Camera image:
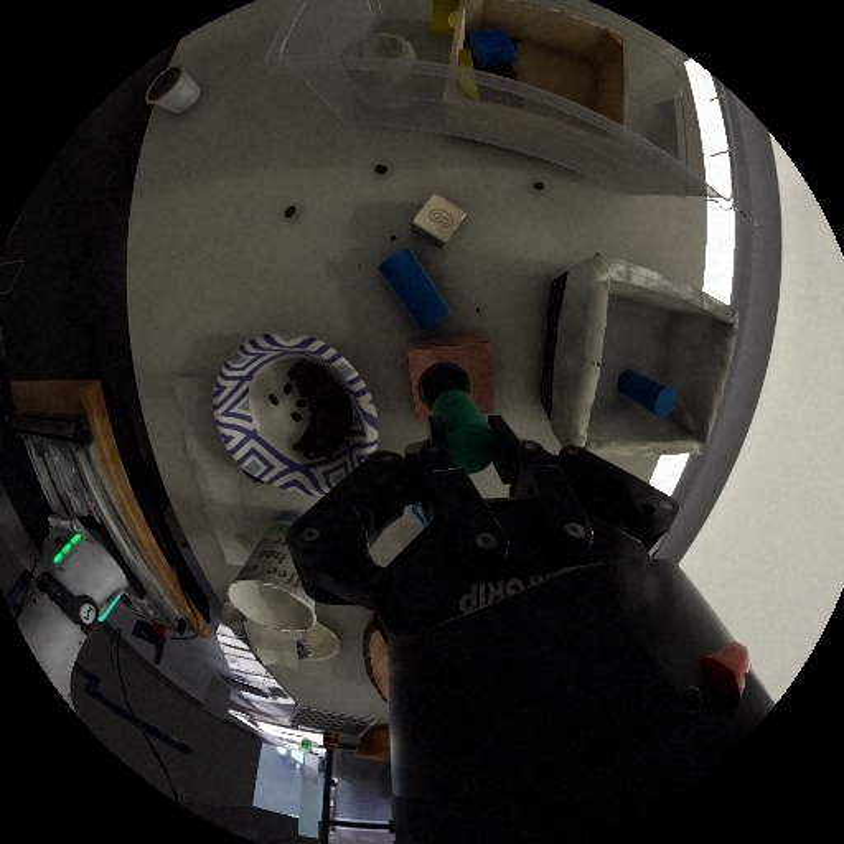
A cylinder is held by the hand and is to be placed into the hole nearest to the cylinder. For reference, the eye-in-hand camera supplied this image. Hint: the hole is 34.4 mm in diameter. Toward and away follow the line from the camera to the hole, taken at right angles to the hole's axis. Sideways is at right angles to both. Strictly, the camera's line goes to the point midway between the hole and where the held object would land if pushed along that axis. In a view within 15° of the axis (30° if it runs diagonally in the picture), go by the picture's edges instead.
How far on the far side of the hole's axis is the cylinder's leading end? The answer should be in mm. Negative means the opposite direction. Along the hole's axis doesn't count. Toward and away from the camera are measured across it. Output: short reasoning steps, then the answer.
Leading end at [453, 409], hole at [444, 387]
Gap along the axis ≈ 33.3 mm
Pushed straight in, it lands at [447, 393]
Its miss has a component of 6.8 px farther from the camera
Scale that way ≈ 1.23 px/mm
Offset = 6.8 / 1.23 = 5.5 mm
=> 5.5
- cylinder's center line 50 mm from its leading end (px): [466, 442]
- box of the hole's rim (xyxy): [421, 366, 465, 408]
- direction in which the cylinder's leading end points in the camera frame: [-0.05, -0.38, 0.92]
